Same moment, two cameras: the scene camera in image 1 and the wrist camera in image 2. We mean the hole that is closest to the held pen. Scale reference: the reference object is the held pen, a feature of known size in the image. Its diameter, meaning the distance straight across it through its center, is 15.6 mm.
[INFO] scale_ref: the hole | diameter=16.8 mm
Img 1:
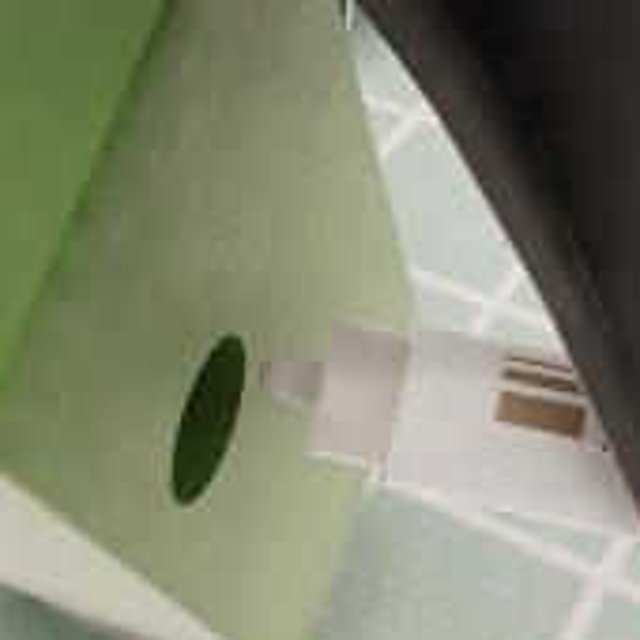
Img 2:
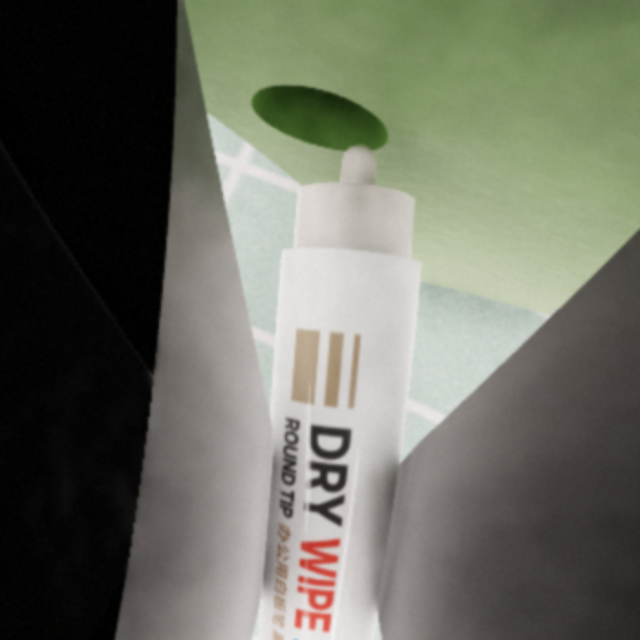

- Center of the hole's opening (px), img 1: [209, 420]
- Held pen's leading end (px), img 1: [260, 371]
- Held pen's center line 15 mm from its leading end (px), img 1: [416, 405]
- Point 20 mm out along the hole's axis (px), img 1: [413, 484]
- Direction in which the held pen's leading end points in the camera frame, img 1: [-0.97, -0.20, 0.11]
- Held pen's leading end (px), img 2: [360, 145]
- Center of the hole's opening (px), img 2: [319, 120]
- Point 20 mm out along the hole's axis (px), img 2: [269, 273]
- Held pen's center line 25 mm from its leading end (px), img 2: [343, 359]
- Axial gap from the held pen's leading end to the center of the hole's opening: 2.7 mm
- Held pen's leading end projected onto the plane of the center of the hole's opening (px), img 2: [367, 125]
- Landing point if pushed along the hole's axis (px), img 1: [233, 363]

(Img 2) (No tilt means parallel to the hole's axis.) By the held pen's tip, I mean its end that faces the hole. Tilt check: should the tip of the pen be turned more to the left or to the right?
right

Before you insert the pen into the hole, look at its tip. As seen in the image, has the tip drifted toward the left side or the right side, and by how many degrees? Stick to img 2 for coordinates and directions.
The left side, 13 degrees

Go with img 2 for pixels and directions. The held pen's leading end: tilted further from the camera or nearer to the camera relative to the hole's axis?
Nearer

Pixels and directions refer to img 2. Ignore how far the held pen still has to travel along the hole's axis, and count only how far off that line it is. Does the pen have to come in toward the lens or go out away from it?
out

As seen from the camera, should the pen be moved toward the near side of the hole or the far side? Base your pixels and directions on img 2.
far

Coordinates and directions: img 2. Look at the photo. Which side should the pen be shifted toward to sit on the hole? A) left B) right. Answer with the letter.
A

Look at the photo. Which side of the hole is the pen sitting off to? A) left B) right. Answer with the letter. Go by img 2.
B
